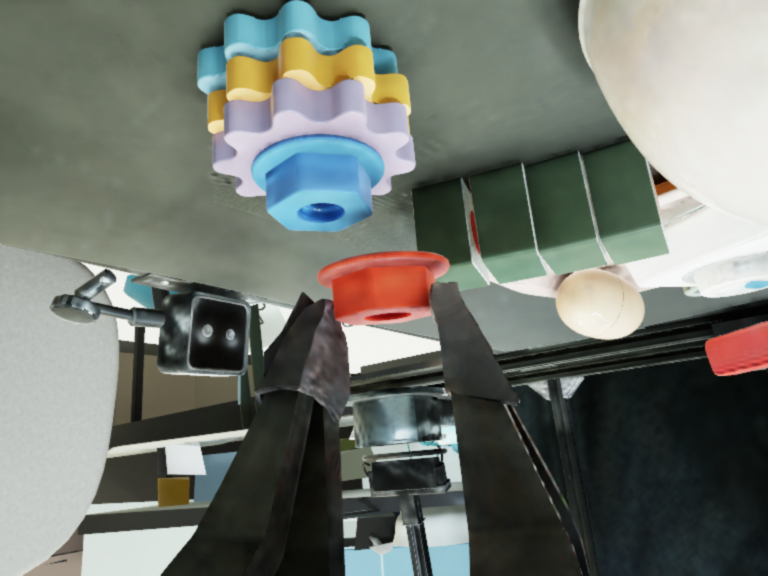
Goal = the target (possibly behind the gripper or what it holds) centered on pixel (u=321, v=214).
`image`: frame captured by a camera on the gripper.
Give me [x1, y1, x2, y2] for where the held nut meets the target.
[100, 60, 490, 450]
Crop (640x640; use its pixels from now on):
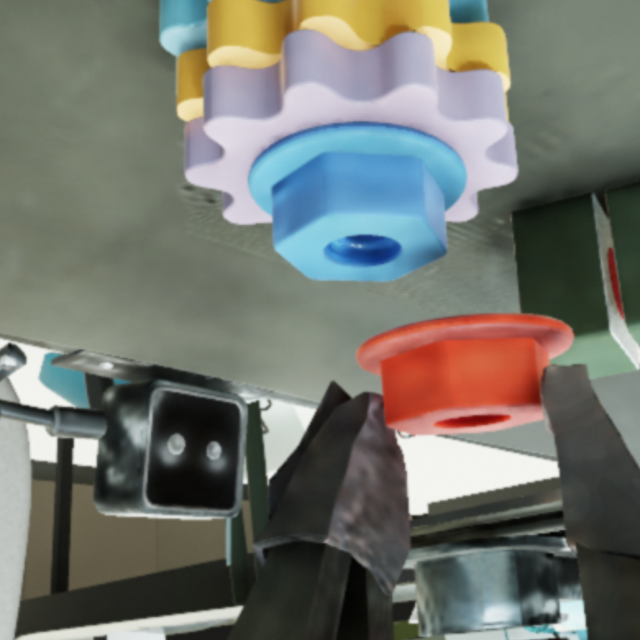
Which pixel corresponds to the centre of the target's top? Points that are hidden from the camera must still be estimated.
(362, 253)
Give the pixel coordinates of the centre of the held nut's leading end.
(464, 341)
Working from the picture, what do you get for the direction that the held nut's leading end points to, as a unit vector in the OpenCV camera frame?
[-0.10, -0.97, 0.20]
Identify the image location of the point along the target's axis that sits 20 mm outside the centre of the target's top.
(369, 375)
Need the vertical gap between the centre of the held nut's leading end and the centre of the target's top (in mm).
13.5
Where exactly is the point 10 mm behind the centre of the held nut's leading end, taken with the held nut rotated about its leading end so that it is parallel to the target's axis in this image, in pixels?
(469, 401)
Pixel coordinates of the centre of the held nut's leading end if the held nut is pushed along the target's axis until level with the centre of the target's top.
(457, 263)
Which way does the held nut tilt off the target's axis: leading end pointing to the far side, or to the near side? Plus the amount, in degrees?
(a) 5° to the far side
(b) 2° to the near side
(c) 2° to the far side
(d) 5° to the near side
d
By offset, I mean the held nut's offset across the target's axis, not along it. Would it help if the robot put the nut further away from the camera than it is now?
No
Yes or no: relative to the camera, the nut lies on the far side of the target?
Yes
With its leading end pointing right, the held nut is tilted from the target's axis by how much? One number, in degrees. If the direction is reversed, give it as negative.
-1
